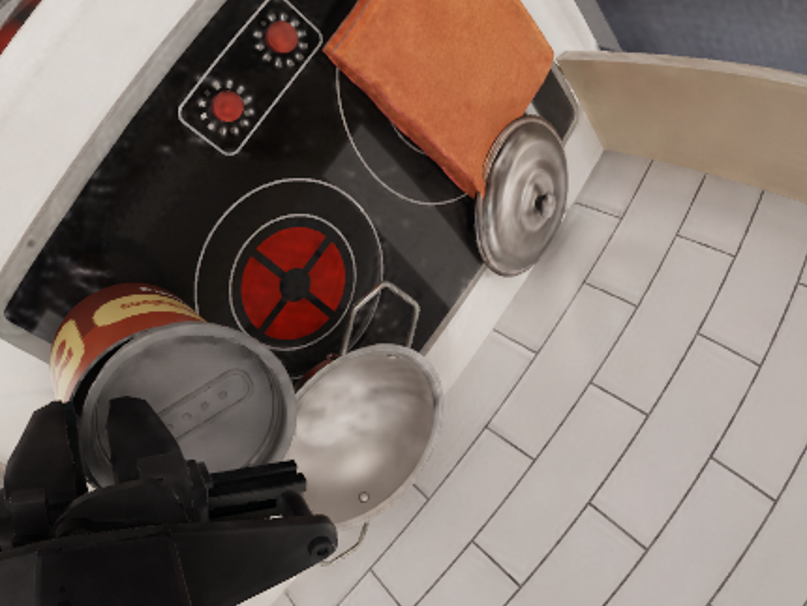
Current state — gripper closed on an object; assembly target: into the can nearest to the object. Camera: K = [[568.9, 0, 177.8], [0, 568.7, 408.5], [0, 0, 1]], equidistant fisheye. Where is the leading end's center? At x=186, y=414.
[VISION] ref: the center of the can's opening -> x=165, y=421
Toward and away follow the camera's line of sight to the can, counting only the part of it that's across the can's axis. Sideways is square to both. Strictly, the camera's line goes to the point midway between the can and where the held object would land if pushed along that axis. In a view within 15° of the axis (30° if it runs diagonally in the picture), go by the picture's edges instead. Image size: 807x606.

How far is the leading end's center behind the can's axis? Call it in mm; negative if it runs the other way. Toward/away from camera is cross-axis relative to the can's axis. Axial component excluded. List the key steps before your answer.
Leading end at x=186, y=414, can at x=165, y=421
Gap along the axis ≈ 5.4 mm
Pushed straight in, it lands at x=180, y=407
Its miss has a component of 4.4 px toward the viewer
Scale that way ≈ 2.63 px/mm
Offset = 4.4 / 2.63 = 1.7 mm
So: -1.7
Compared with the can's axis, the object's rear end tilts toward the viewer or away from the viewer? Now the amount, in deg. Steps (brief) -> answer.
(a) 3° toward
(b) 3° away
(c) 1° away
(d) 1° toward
If it were straight, the object would be seen about 33° from end-on
It's seen about 30° from end-on
Its rear end leans 33 - 30 = 3° toward the viewer, so its leading end points away from the viewer
So: a
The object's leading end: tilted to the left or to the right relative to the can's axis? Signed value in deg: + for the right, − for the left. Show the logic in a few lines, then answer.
Leading end at x=186, y=414
10 mm back along its center line: x=192, y=430
If it were straight, that would be at x=196, y=430
The difference has a component of 3.7 px to the left
At about 3.37 px/mm, that's 3.7 / 3.37 = 1.1 mm
Its rear end leans asin(1.1 / 10) = 6° that way, so its leading end points to the right
So: 6
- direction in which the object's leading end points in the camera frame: [-0.17, -0.46, 0.87]
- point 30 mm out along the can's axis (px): x=195, y=472
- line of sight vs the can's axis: 33°
